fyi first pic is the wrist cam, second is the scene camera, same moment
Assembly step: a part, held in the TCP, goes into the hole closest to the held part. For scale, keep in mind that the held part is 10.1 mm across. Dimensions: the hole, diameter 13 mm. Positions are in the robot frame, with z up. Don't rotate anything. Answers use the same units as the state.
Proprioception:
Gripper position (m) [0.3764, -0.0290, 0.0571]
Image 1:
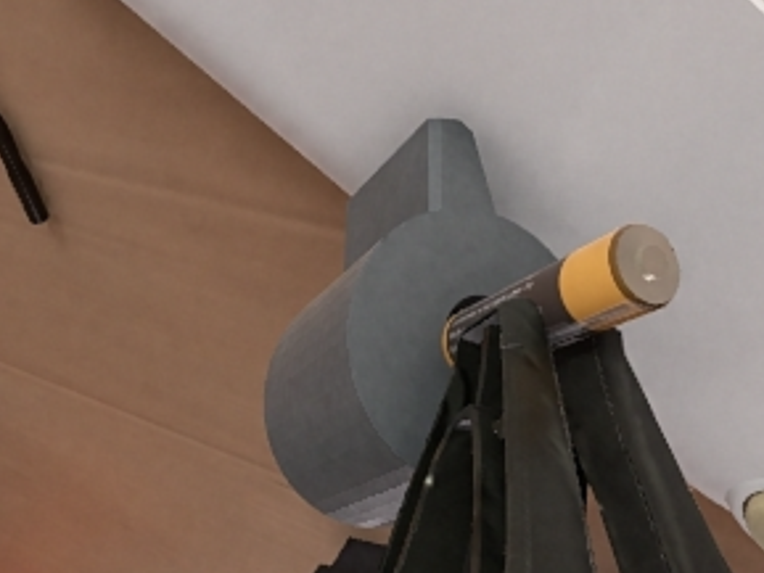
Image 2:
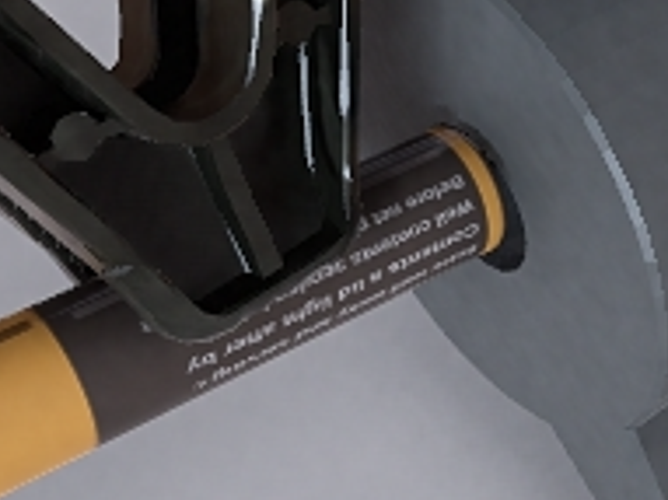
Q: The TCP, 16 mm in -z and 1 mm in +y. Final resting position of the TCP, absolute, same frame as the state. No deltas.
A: [0.3764, -0.0280, 0.0411]
